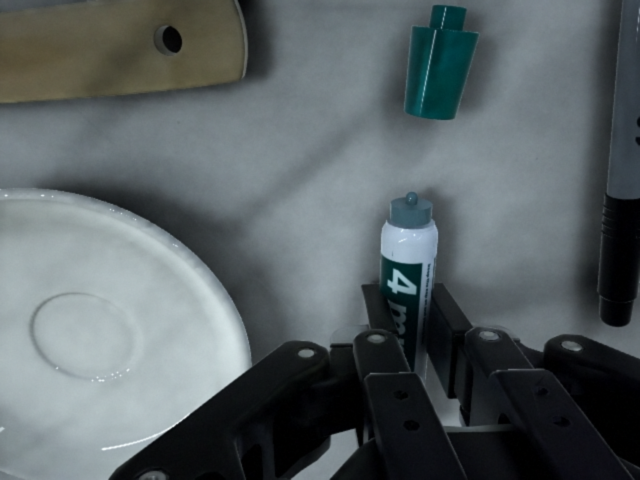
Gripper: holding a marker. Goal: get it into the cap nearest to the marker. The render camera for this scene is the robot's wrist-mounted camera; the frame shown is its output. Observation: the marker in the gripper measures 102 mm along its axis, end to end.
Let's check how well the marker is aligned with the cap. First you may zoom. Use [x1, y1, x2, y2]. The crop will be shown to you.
[280, 60, 540, 320]
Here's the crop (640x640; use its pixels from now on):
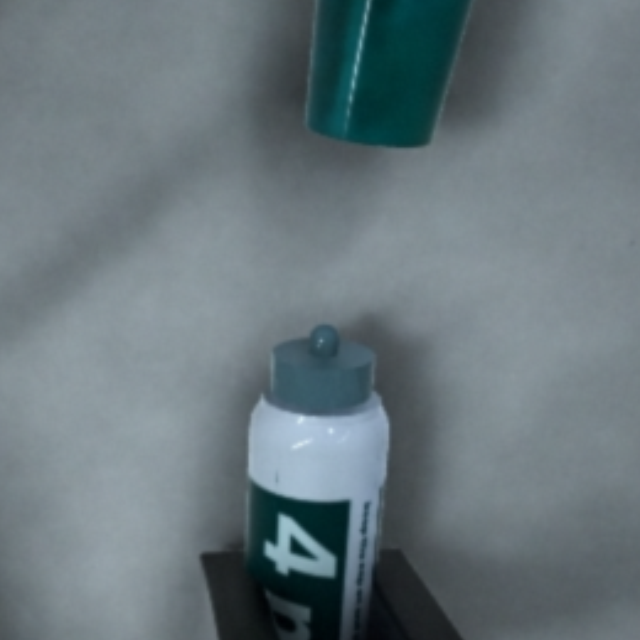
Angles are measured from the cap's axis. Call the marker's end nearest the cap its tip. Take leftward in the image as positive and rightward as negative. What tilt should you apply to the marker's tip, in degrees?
-7°
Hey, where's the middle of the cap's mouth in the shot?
[367, 134]
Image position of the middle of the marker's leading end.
[325, 324]
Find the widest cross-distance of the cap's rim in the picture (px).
117 px
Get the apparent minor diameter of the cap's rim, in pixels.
19 px
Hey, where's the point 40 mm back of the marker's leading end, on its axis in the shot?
[307, 607]
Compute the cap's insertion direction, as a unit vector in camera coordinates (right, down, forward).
[0.10, -0.90, -0.42]
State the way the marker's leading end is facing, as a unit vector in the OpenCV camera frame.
[-0.01, -0.92, -0.39]
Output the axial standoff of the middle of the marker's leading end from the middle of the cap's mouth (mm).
23.0 mm
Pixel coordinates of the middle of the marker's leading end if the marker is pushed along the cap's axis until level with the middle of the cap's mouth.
[360, 135]
